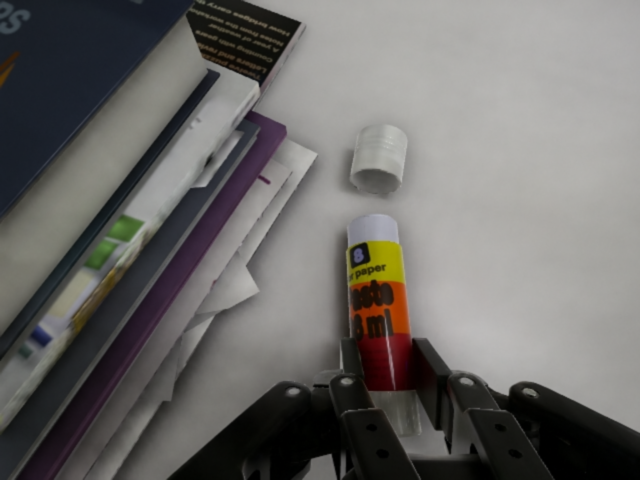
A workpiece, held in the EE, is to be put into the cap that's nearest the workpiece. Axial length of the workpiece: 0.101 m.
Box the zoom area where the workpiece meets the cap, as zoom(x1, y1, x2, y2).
zoom(220, 120, 580, 480)
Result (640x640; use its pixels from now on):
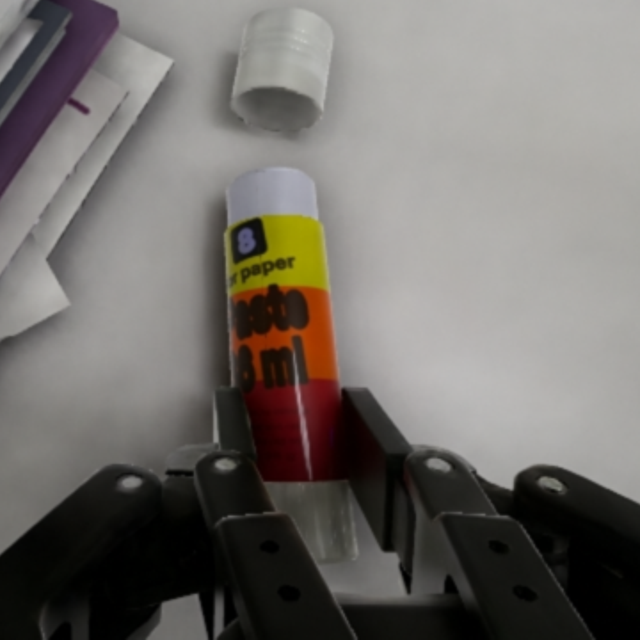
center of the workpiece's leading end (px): (269, 182)
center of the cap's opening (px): (275, 110)
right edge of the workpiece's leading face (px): (309, 180)
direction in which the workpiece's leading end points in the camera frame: [-0.02, -0.93, 0.36]
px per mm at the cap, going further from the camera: 1.5
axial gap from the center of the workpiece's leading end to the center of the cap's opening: 23.6 mm
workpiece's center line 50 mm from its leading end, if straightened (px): (243, 344)
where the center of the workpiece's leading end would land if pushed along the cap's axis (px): (280, 115)
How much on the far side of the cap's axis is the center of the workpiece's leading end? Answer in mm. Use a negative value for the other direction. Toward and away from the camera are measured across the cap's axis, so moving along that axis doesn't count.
2.4
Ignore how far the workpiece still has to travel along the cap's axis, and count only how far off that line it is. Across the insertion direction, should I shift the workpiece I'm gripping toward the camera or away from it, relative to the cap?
I should shift it toward the camera.
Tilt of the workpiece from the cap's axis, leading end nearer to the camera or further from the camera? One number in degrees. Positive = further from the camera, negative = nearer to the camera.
2
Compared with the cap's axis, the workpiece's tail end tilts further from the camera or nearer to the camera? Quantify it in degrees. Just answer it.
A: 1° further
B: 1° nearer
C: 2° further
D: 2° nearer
D
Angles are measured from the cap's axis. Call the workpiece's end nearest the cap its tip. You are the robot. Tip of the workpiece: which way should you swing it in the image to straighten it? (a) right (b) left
a
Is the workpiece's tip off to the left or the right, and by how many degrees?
The left, 12°
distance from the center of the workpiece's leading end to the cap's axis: 3.0 mm
